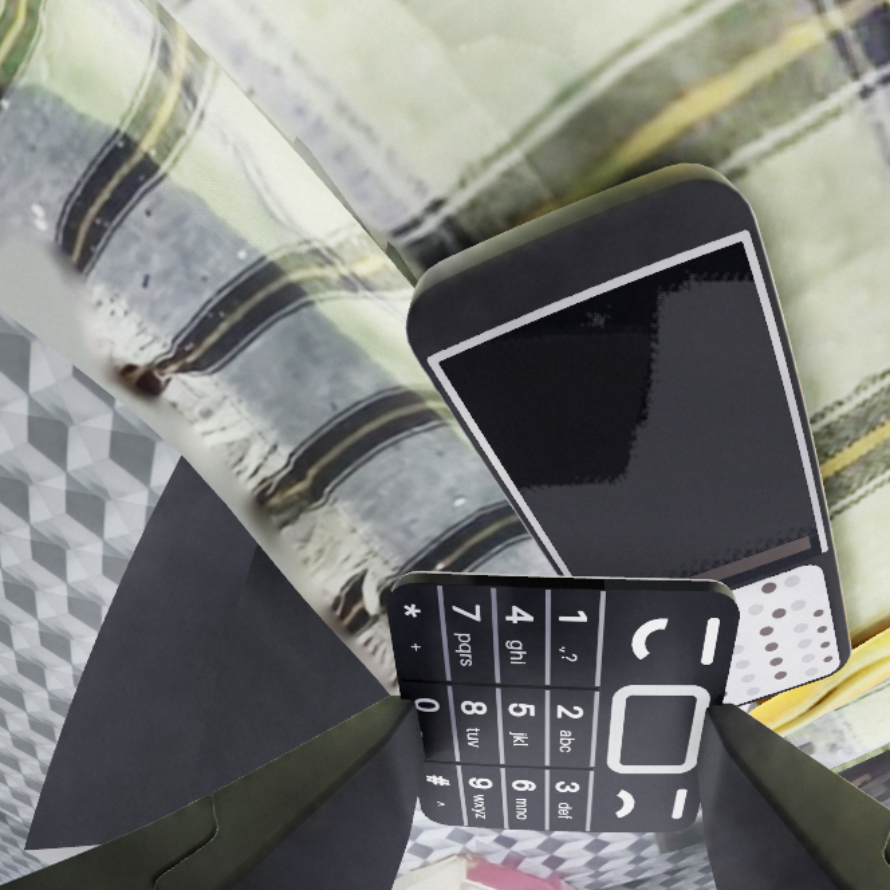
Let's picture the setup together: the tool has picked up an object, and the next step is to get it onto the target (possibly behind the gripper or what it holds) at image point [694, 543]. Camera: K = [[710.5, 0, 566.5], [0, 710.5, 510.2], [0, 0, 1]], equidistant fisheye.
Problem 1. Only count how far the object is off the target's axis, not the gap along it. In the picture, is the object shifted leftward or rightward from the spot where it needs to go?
It's shifted leftward.

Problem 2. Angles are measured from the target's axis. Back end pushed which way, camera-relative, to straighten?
Away from the camera.

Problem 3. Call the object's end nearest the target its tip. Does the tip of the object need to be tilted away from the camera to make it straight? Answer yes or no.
no

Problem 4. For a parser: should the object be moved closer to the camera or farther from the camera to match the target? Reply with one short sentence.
It should be moved farther from the camera.

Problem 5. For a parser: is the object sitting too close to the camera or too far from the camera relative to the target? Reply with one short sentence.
It is too close to the camera.

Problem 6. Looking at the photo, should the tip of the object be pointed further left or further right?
It should be pointed further left.

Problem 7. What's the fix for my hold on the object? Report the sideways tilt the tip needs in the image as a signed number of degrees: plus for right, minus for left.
-2.7°

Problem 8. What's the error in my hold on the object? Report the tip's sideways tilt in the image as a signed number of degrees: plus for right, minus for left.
2.7°

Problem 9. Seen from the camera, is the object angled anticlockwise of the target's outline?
No

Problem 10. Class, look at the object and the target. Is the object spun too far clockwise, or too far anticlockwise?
clockwise
